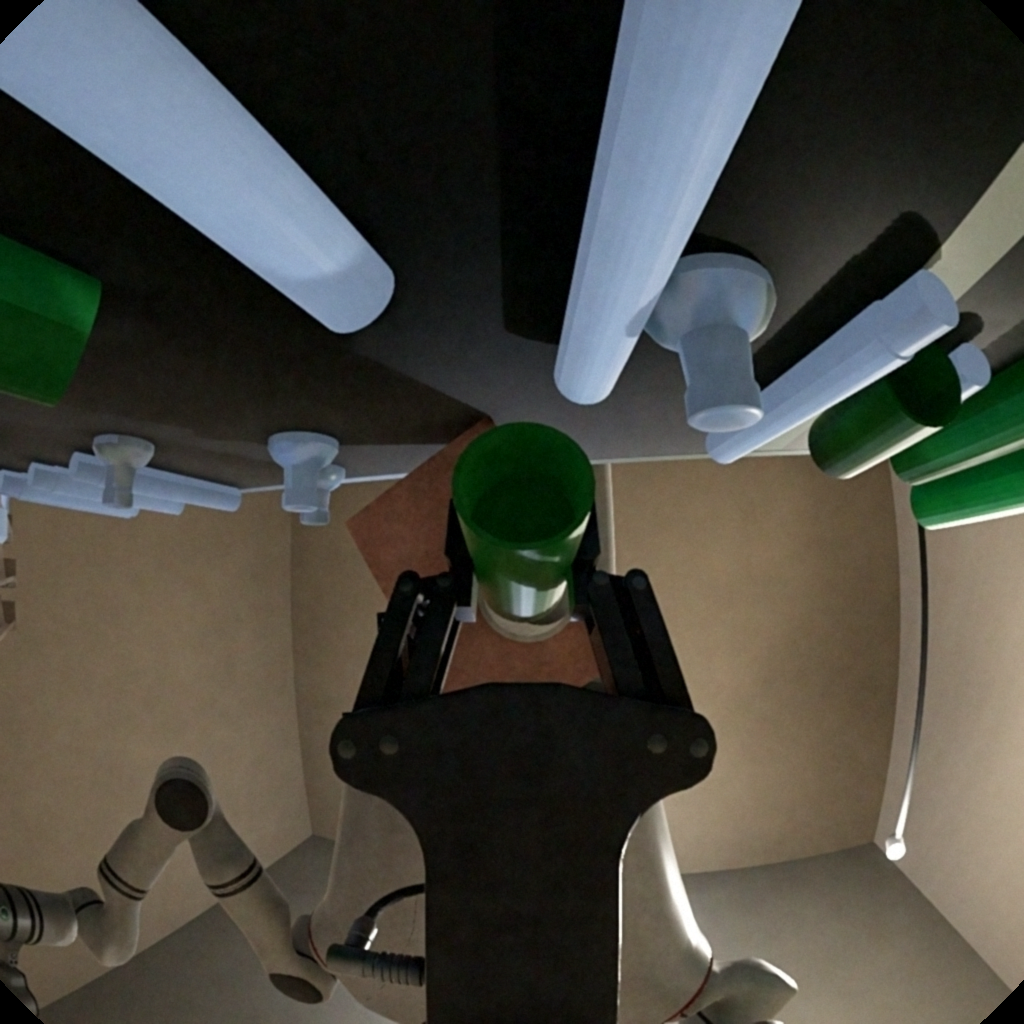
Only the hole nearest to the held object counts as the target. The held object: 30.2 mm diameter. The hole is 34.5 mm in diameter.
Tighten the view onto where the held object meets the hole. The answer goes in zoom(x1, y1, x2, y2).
zoom(360, 420, 700, 760)
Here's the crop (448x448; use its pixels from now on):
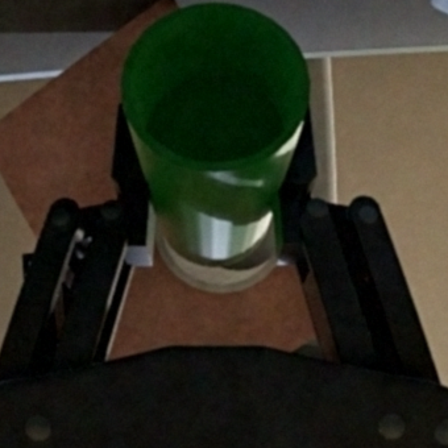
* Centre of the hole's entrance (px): (220, 224)
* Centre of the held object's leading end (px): (214, 213)
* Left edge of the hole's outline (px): (161, 224)
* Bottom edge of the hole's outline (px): (220, 284)
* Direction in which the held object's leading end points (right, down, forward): [0.02, 0.40, 0.92]
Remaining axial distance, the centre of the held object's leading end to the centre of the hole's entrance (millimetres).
Can't tell exactly from nearly end-on: roughly 0 to 13 mm. A look from the side would settle it.
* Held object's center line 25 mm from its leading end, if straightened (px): (195, 214)
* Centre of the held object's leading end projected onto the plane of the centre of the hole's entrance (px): (219, 212)
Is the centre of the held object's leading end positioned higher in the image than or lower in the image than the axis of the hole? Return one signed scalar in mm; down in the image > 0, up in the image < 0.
-3.5
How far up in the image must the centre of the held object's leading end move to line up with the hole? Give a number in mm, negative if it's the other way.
-3.5
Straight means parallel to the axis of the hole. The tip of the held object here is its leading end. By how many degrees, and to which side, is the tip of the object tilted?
10° to the left
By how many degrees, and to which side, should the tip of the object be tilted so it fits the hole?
10° to the right
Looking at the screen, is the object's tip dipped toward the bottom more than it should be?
Yes
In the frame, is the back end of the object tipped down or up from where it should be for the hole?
up
